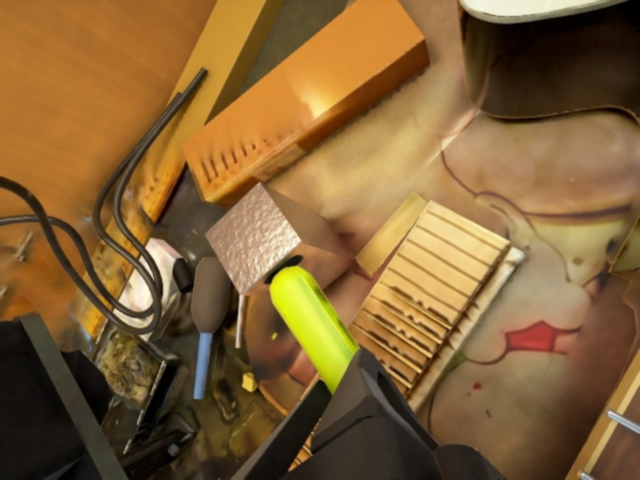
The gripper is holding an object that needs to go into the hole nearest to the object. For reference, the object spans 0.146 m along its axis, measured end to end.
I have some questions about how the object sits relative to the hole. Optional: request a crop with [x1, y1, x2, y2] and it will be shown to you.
[180, 240, 370, 430]
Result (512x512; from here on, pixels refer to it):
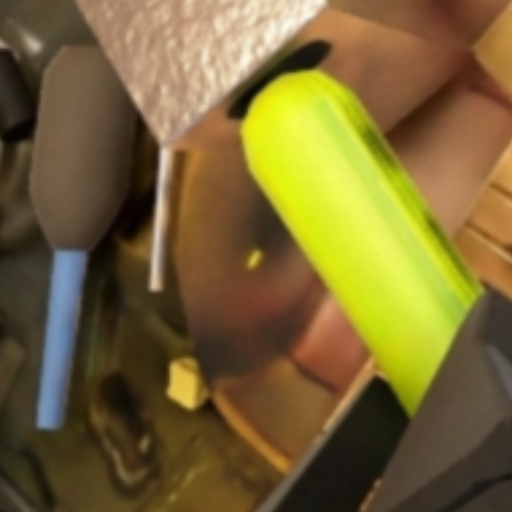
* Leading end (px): (275, 89)
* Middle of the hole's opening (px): (279, 81)
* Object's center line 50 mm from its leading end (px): (423, 315)
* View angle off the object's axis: 69°
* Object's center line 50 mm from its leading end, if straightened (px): (423, 316)
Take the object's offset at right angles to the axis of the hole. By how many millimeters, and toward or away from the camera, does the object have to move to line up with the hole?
3.8 mm away from the camera.
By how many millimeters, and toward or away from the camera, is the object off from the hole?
3.8 mm toward the camera.
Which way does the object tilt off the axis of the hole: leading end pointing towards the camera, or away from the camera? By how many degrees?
Away, 1°
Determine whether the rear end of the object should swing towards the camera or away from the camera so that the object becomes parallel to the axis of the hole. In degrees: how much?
Away, 1°
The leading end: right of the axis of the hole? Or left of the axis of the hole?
Left
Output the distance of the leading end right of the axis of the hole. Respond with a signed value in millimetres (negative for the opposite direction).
-1.7
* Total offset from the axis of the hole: 4.2 mm
